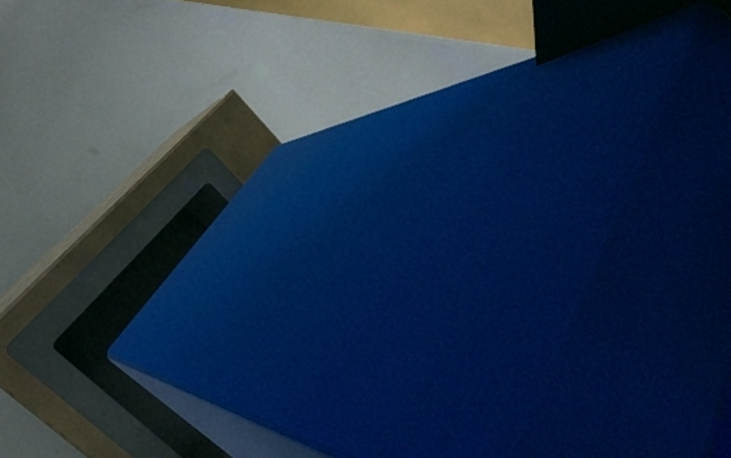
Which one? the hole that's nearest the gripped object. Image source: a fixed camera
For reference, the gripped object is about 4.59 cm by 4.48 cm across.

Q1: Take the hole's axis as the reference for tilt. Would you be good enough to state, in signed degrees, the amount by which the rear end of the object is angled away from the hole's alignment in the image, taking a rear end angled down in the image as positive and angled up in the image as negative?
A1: +2°
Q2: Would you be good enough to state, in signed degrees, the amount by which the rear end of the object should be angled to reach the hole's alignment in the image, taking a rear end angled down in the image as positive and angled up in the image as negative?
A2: -2°
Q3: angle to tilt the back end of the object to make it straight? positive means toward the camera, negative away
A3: +3°
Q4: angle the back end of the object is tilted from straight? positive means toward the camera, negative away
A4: -3°
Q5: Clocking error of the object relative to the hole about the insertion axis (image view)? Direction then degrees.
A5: CCW 3 deg
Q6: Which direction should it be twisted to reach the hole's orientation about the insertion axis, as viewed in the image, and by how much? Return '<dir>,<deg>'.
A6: clockwise,3
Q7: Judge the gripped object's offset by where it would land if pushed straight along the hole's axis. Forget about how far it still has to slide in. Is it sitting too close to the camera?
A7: No
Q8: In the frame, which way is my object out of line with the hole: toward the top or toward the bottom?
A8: top
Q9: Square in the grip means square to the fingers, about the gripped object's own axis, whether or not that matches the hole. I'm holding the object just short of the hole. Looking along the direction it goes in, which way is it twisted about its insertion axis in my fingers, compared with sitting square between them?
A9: Clockwise
